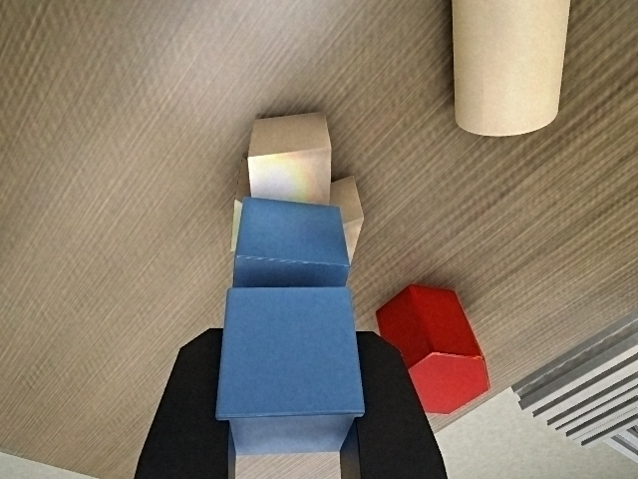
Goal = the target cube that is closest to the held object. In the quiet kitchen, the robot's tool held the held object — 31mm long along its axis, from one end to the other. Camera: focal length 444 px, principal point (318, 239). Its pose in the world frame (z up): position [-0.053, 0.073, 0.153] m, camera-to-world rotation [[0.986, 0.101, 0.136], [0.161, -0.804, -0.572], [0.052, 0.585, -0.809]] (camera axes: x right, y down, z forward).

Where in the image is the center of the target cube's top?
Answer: (286, 302)
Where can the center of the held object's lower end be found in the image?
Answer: (288, 316)
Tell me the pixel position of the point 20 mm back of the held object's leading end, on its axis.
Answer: (289, 389)
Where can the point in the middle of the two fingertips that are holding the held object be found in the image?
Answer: (289, 350)
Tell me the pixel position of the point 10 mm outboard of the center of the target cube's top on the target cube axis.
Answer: (286, 329)
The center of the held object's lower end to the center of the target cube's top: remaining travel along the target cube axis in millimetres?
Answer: 5.1 mm
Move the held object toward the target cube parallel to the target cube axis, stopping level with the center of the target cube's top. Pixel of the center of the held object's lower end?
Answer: (288, 303)
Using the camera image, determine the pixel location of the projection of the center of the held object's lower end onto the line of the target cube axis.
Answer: (286, 315)
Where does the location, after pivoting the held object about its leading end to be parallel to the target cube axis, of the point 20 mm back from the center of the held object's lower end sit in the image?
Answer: (288, 378)
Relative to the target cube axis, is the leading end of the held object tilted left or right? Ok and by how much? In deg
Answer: 1° left
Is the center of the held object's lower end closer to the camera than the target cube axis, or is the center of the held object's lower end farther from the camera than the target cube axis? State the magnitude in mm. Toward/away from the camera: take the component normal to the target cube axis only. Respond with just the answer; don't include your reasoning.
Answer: 0.2 mm farther
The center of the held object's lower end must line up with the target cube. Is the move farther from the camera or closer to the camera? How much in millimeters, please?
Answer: 0.2 mm closer
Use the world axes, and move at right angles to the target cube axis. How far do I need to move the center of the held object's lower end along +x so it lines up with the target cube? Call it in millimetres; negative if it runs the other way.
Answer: -0.5
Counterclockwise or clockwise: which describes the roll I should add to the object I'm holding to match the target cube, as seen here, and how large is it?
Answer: Clockwise, 6°.
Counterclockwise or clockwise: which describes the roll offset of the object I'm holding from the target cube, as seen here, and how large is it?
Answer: Counterclockwise, 6°.
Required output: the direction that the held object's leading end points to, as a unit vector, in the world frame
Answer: [-0.05, 0.25, -0.97]
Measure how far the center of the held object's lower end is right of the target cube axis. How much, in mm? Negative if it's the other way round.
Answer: 0.5
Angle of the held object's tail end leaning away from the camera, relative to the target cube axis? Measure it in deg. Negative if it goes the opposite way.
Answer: 15
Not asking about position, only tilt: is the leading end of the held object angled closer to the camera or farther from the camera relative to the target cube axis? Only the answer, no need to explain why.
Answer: closer
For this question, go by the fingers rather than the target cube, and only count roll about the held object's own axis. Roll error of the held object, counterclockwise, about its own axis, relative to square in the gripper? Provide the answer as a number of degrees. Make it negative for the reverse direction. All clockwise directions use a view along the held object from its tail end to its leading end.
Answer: 1
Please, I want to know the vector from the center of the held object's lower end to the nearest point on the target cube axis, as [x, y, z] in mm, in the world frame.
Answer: [-0.5, 0.2, 0.0]
